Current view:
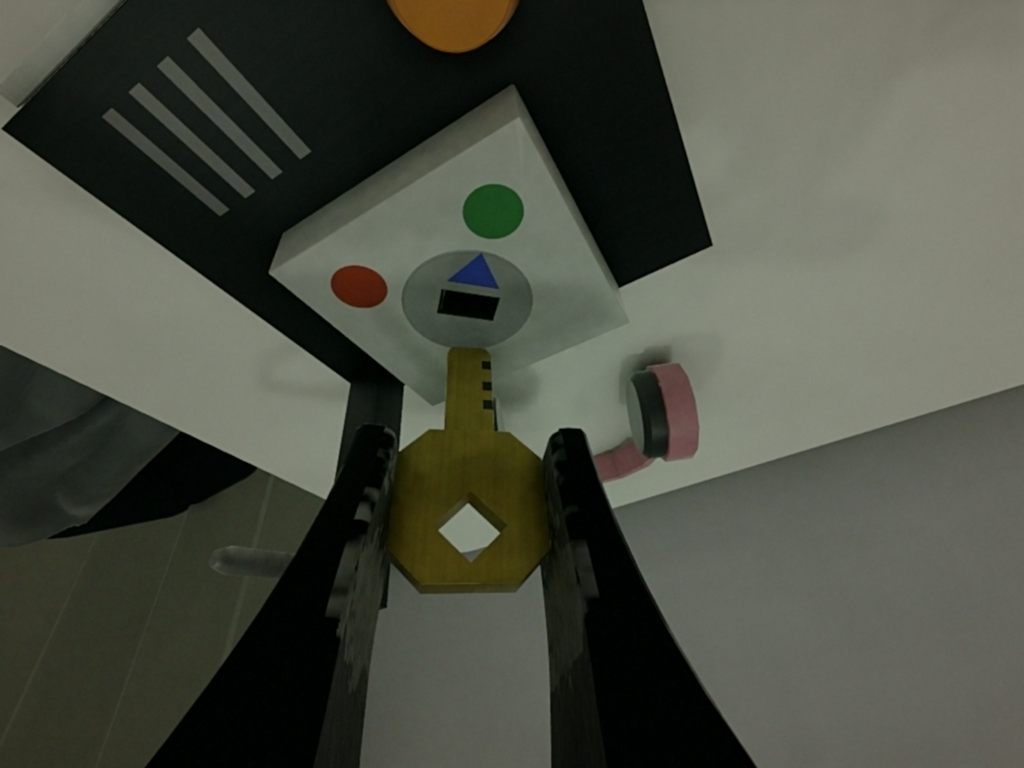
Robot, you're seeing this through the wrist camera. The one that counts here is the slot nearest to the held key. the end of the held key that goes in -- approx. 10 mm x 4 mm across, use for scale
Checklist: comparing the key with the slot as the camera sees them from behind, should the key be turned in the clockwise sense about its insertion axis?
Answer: Yes
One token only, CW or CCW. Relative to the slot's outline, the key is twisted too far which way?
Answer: CCW
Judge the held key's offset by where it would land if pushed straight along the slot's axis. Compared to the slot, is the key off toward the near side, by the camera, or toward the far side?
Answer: Toward the far side, 7.9 mm.
